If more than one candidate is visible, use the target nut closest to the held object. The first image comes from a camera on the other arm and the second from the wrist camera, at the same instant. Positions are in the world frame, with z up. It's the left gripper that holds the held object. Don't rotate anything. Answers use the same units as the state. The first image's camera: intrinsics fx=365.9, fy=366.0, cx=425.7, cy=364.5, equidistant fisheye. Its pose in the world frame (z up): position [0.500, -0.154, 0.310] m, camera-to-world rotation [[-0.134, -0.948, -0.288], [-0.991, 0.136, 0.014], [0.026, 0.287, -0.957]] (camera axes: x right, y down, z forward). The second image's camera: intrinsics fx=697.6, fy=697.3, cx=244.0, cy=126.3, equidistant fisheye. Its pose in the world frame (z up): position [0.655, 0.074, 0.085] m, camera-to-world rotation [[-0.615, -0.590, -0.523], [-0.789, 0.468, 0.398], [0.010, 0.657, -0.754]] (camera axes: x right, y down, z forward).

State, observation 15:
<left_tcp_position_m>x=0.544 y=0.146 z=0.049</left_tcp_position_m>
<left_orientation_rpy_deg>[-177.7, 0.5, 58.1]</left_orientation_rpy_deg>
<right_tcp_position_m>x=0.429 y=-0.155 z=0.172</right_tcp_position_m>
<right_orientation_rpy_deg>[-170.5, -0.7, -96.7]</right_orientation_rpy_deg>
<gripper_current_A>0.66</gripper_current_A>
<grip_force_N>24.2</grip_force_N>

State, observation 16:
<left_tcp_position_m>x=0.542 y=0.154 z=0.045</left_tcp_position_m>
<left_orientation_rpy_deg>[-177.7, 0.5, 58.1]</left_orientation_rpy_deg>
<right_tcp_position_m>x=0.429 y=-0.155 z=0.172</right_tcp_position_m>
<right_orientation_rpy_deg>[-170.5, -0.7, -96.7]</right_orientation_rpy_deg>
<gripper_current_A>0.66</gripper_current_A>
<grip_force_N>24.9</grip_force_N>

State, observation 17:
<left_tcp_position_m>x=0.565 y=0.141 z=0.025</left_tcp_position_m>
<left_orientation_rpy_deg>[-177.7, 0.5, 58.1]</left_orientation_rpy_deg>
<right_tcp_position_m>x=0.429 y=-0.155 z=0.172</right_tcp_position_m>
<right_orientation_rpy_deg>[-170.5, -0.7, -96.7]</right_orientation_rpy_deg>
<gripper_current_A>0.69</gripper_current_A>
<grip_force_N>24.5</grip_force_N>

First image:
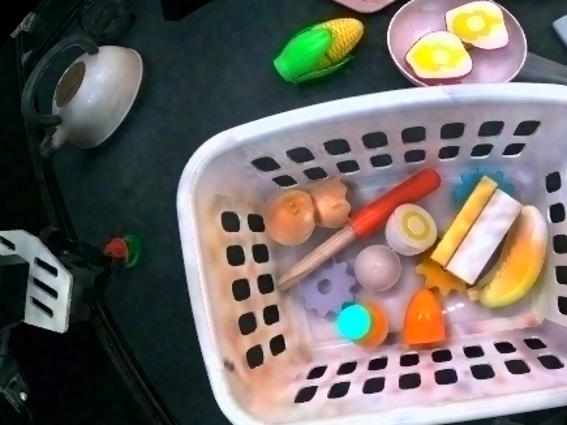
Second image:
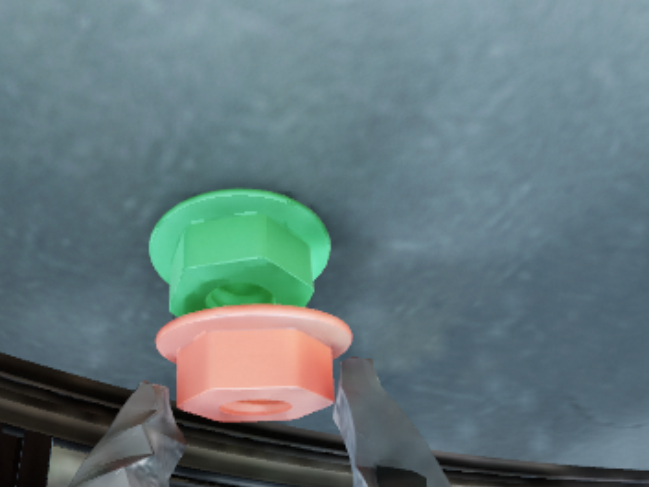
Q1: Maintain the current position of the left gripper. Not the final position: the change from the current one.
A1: x=0.000 y=0.000 z=0.000
